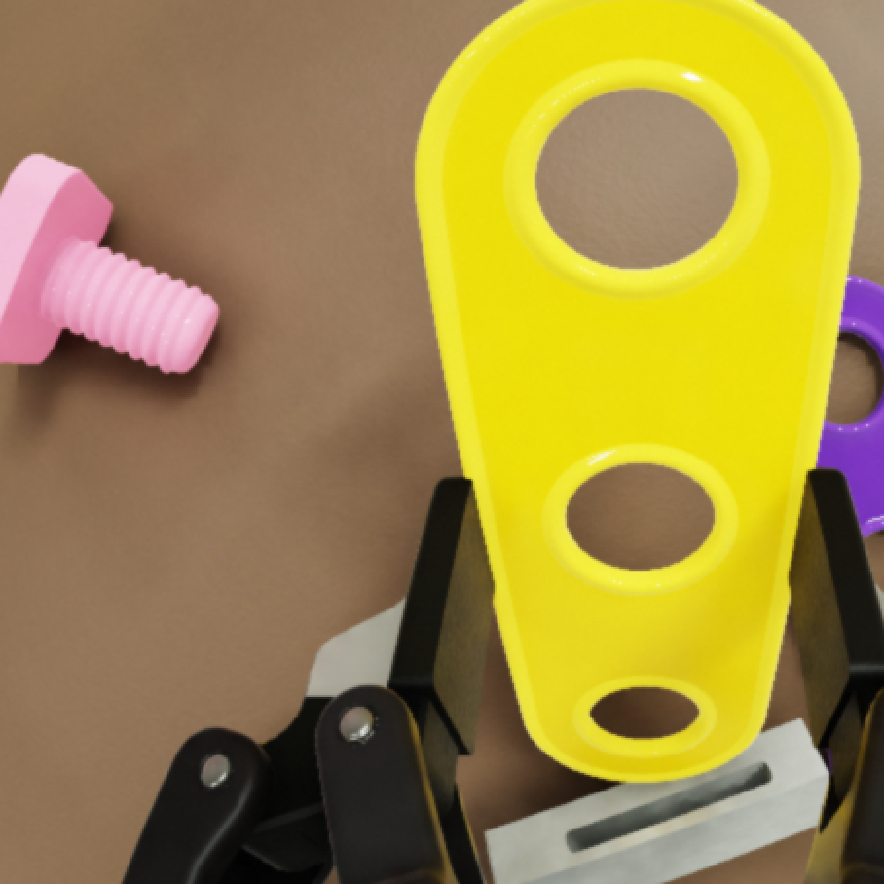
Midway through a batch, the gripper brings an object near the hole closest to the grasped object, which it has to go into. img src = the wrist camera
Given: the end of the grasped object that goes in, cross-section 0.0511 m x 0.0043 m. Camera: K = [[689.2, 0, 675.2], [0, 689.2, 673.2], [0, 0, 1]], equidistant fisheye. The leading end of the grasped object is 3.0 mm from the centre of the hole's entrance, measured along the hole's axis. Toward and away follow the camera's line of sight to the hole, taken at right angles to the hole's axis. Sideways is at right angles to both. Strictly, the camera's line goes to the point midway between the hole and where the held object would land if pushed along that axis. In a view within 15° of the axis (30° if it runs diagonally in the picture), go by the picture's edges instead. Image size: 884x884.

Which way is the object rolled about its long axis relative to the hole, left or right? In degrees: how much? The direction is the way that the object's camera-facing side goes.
left, 15°
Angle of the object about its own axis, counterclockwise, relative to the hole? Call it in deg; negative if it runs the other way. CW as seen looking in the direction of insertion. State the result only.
-15
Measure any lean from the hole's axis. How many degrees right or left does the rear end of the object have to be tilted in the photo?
11° left.
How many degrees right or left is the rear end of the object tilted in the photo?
11° right.
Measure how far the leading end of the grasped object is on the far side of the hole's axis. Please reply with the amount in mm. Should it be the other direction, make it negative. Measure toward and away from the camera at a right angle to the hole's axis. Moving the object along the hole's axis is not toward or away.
8.7
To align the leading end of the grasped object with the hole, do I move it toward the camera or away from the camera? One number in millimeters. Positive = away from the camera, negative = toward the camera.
-8.7
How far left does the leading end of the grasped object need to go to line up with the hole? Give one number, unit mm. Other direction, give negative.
-1.8
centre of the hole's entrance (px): [668, 807]
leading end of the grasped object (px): [646, 776]
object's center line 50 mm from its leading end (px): [642, 640]
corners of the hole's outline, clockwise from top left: [563, 832], [765, 759], [775, 780], [569, 854]
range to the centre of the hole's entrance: 16.8 cm
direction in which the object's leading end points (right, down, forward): [-0.02, 0.63, 0.78]
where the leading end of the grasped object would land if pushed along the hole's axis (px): [649, 782]
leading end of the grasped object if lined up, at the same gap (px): [666, 802]
